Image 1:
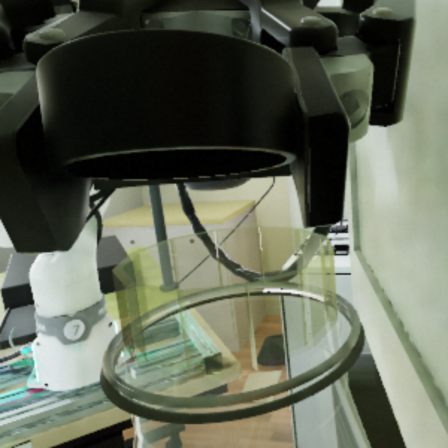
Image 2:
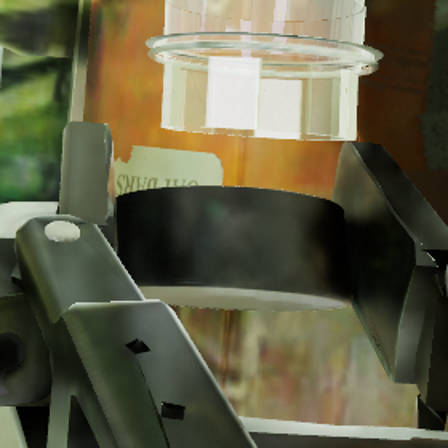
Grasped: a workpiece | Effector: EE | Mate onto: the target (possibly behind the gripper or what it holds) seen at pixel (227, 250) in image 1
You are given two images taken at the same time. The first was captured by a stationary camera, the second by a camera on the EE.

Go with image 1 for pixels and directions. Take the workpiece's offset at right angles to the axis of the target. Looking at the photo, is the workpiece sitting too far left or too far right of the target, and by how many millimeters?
Too far left, 5.3 mm

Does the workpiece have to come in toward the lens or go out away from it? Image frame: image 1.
in

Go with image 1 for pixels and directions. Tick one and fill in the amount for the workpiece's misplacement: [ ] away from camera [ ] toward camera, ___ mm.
Away from camera, 8.4 mm

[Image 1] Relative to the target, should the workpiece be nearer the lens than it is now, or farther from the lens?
Nearer

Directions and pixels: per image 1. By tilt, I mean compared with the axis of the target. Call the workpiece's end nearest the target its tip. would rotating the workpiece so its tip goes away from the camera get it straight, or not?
yes

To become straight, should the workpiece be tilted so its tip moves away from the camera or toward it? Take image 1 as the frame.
It should be tilted so its tip moves away from the camera.

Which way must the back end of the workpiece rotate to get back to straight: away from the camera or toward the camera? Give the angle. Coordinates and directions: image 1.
Toward the camera, 12°

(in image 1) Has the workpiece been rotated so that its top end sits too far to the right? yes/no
yes
